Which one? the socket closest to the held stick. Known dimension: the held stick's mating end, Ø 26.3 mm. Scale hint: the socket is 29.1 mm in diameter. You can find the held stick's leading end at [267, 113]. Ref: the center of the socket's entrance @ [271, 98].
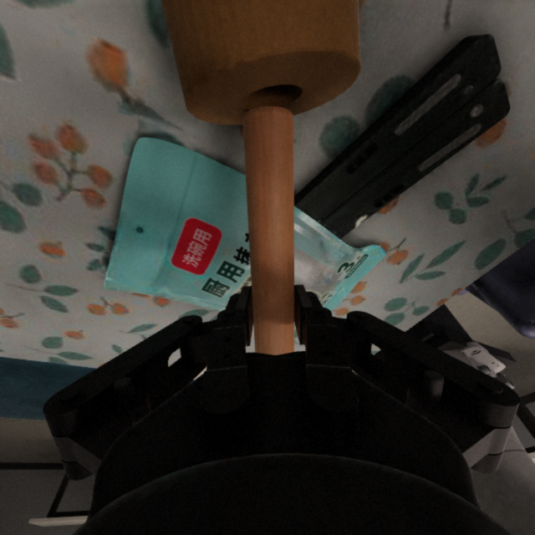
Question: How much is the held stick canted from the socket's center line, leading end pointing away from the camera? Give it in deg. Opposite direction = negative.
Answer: +1
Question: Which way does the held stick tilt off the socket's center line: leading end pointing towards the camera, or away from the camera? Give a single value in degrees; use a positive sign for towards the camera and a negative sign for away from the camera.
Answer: -1
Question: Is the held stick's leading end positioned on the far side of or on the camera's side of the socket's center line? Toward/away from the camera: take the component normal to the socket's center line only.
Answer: far side
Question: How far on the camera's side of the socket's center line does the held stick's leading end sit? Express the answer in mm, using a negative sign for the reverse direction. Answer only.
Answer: -9.8
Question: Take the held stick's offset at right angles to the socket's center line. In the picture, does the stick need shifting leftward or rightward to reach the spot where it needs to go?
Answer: It needs shifting rightward.
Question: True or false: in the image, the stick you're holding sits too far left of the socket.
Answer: True
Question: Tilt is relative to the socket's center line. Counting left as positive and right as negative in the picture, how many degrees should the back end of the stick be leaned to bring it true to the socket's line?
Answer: -8°
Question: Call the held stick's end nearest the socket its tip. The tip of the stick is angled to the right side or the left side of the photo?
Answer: It is angled to the right side.
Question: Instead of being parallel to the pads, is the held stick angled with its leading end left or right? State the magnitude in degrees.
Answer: 0 degrees
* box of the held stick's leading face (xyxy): [243, 104, 292, 120]
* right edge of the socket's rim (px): [302, 92]
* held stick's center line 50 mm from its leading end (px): [270, 213]
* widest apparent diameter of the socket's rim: 63 px
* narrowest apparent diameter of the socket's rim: 22 px
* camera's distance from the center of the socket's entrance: 13.6 cm
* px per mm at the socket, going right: 2.2
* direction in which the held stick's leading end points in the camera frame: [-0.03, -0.95, -0.30]
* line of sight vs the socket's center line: 73 degrees
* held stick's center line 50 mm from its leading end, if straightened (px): [282, 211]
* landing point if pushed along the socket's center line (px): [267, 106]
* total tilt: 8 degrees
